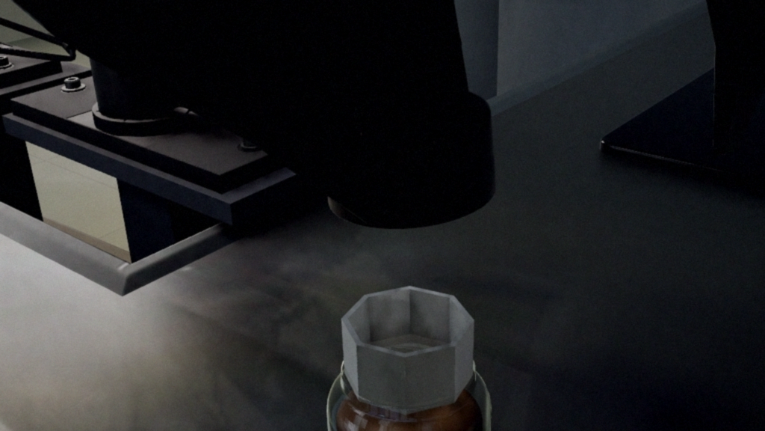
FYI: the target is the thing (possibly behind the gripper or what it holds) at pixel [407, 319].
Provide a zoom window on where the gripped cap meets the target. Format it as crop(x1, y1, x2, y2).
crop(260, 61, 630, 431)
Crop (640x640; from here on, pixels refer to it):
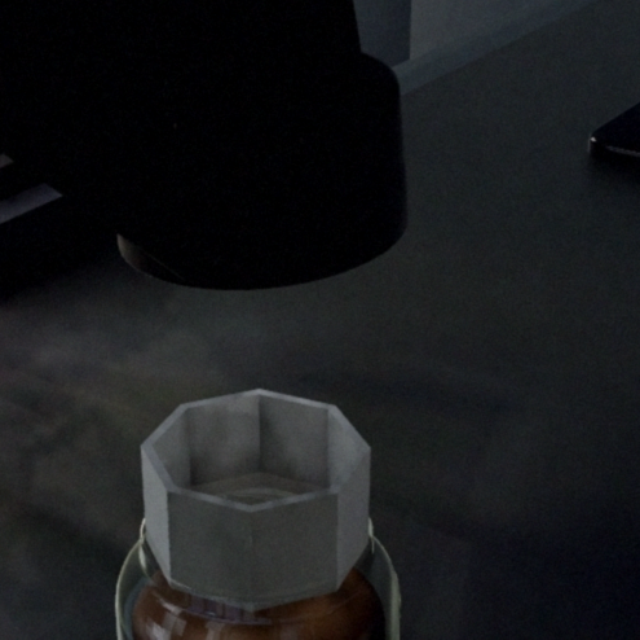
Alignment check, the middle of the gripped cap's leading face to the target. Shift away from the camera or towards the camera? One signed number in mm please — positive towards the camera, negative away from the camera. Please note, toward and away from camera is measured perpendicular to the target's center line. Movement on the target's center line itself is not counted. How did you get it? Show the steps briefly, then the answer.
Lower end at [263, 229], target at [255, 446]
Gap along the axis ≈ 33.0 mm
Pushed straight on, it lands at [267, 451]
Its miss has a component of 5.7 px towards the camera
Scale that way ≈ 3.98 px/mm
Offset = 5.7 / 3.98 = 1.4 mm
Answer: -1.4
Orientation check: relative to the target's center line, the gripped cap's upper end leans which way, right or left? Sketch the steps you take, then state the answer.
Lower end at [263, 229]
10 mm back along its center line: [256, 155]
If it were straight, that would be at [261, 155]
The difference has a component of 5.9 px left
At about 8.09 px/mm, that's 5.9 / 8.09 = 0.7 mm
Its upper end leans asin(0.7 / 10) = 4° that way, so its lower end points right
Answer: Left
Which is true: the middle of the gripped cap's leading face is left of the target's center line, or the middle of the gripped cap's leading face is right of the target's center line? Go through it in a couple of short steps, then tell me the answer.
Lower end at [263, 229], target at [255, 446]
Gap along the axis ≈ 33.0 mm
Pushed straight on, it lands at [267, 451]
Its miss has a component of 11.9 px right
Scale that way ≈ 7.34 px/mm
Offset = 11.9 / 7.34 = 1.6 mm
Answer: Right
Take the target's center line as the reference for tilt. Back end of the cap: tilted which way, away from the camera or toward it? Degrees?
Away from the camera, 2°
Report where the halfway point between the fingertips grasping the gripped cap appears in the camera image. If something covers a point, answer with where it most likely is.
[321, 136]
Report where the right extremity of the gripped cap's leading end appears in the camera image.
[409, 216]
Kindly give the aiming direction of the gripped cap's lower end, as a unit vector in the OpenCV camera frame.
[0.10, 0.91, 0.40]
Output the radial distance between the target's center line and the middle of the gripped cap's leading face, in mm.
2.2 mm
